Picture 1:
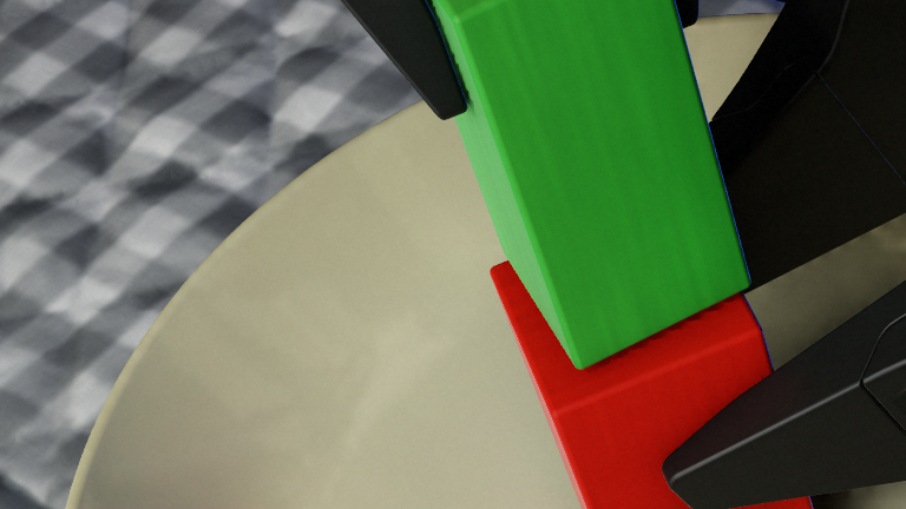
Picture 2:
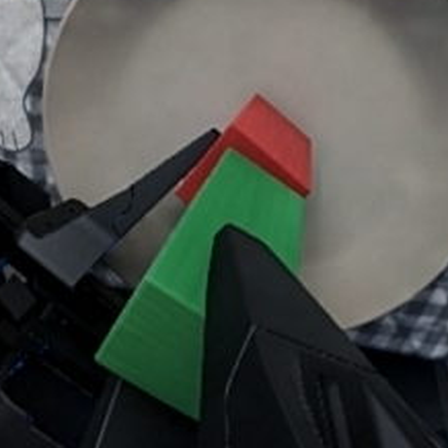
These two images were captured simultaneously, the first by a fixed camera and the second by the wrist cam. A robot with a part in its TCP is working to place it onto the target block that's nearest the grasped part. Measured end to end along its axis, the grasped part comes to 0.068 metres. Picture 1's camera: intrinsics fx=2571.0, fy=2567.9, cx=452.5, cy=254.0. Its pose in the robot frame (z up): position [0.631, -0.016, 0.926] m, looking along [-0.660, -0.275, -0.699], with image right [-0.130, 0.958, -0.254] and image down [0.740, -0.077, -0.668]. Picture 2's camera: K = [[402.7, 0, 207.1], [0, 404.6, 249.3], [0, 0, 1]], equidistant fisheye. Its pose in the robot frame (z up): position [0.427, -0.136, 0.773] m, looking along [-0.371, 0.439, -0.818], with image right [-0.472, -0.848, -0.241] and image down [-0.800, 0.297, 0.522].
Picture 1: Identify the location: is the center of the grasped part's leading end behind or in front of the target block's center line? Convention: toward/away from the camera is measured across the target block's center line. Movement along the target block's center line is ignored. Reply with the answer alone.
Behind

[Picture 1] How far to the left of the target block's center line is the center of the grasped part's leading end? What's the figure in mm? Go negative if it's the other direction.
-2

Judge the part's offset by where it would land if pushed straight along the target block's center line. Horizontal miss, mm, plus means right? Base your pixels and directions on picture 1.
2 mm

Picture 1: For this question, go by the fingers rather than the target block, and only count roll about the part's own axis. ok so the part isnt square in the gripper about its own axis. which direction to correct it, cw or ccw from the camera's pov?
cw

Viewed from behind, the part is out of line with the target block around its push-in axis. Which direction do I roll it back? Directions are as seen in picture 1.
Clockwise

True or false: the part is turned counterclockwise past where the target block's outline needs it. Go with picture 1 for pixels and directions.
True

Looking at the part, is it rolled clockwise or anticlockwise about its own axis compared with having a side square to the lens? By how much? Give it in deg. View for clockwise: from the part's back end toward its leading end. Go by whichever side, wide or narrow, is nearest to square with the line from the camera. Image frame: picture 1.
12° anticlockwise
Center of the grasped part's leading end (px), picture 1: (625, 269)
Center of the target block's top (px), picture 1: (620, 295)
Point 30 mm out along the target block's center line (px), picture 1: (574, 149)
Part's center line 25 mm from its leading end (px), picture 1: (587, 149)
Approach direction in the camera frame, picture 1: [0.25, 0.67, 0.70]
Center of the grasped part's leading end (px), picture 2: (243, 205)
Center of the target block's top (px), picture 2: (240, 192)
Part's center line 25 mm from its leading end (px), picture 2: (228, 245)
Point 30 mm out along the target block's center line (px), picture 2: (219, 240)
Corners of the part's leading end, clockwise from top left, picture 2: (229, 145), (305, 199), (254, 257), (185, 211)
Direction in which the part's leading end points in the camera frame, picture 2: [0.24, -0.52, 0.82]
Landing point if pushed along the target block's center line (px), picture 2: (243, 203)
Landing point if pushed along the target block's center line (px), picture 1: (627, 275)

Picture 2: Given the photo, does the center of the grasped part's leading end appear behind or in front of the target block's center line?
Behind
